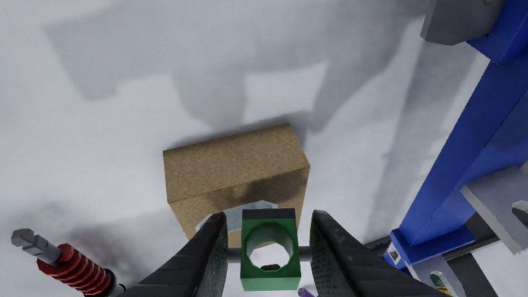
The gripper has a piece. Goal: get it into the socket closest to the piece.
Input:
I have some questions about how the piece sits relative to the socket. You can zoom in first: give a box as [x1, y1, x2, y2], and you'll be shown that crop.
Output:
[140, 57, 380, 297]
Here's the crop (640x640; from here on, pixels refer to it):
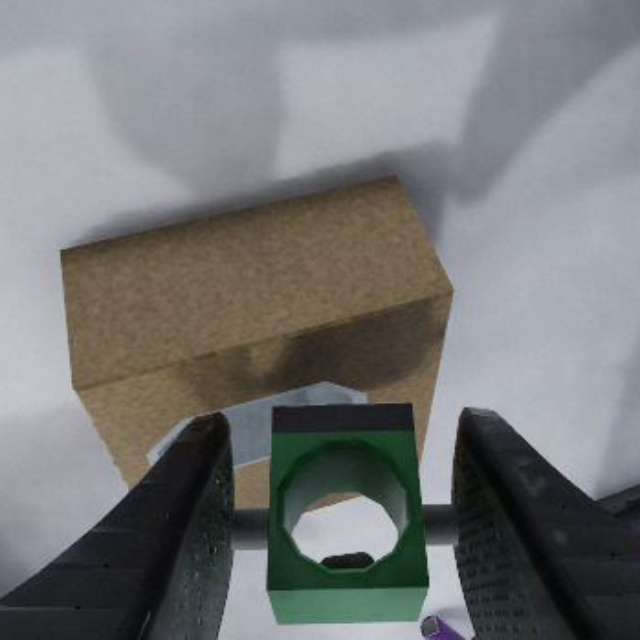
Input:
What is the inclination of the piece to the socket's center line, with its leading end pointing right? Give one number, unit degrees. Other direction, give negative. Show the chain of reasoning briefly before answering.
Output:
Leading end at (342, 430)
20 mm back along its center line: (346, 554)
If it were straight, that would be at (381, 548)
The difference has a component of 35.7 px left
At about 6.67 px/mm, that's 35.7 / 6.67 = 5.4 mm
Its rear end leans asin(5.4 / 20) = 16° that way, so its leading end points right
Answer: +16
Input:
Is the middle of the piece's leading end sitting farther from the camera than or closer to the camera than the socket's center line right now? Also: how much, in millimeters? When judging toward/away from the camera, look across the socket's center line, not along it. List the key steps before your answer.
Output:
Leading end at (342, 430), socket at (261, 431)
Gap along the axis ≈ 10.0 mm
Pushed straight in, it lands at (325, 379)
Its miss has a component of 31.1 px closer to the camera
Scale that way ≈ 2.6 px/mm
Offset = 31.1 / 2.6 = 12.0 mm
Answer: Closer, 12.0 mm
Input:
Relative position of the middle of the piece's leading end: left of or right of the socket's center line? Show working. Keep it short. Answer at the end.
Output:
Leading end at (342, 430), socket at (261, 431)
Gap along the axis ≈ 10.0 mm
Pushed straight in, it lands at (325, 379)
Its miss has a component of 76.6 px right
Scale that way ≈ 5.6 px/mm
Offset = 76.6 / 5.6 = 13.7 mm
Answer: Right
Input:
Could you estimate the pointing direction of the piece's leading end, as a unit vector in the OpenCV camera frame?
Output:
[-0.02, -0.78, 0.62]
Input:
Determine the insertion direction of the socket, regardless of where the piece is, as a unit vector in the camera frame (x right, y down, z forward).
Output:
[-0.28, -0.74, 0.61]
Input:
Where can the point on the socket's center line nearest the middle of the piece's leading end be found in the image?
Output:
(274, 482)
